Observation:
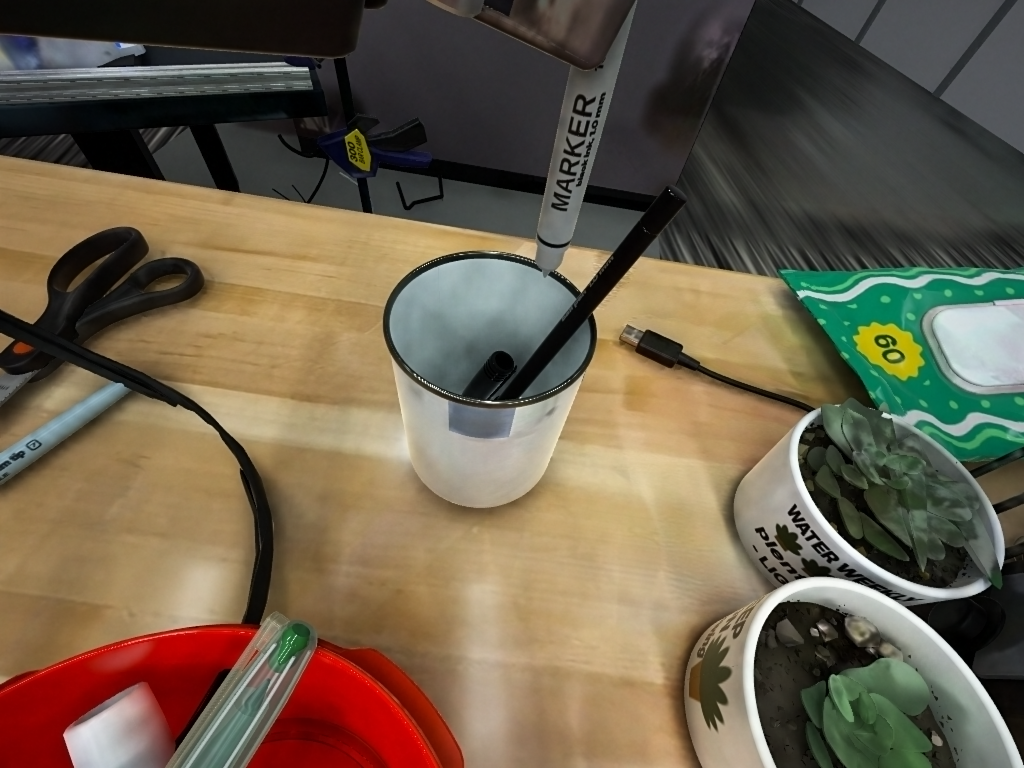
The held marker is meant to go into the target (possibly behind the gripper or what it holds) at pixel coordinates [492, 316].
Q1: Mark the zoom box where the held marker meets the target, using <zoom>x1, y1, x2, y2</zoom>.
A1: <zoom>280, 40, 750, 510</zoom>
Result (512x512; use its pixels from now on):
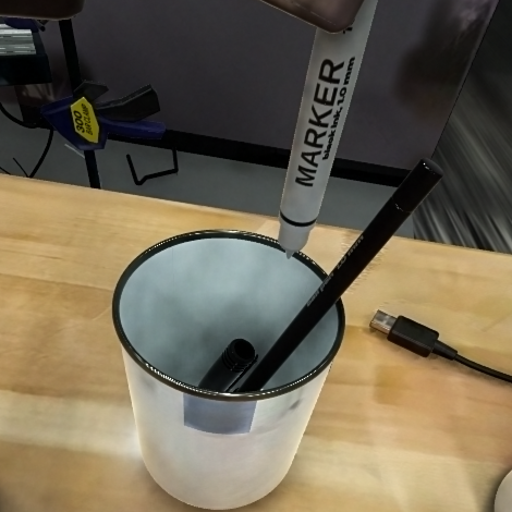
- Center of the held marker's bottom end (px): [288, 258]
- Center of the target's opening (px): [231, 301]
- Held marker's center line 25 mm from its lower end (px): [304, 189]
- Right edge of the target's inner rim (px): [340, 317]
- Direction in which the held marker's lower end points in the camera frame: [-0.11, 0.51, 0.85]
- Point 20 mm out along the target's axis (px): [236, 251]
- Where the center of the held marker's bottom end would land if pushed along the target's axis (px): [281, 292]
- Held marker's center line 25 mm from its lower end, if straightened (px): [303, 183]
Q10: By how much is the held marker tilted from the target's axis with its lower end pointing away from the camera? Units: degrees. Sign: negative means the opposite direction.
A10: 5
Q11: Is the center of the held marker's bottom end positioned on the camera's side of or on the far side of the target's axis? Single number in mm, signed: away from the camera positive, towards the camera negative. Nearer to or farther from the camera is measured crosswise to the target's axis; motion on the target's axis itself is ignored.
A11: 7.3
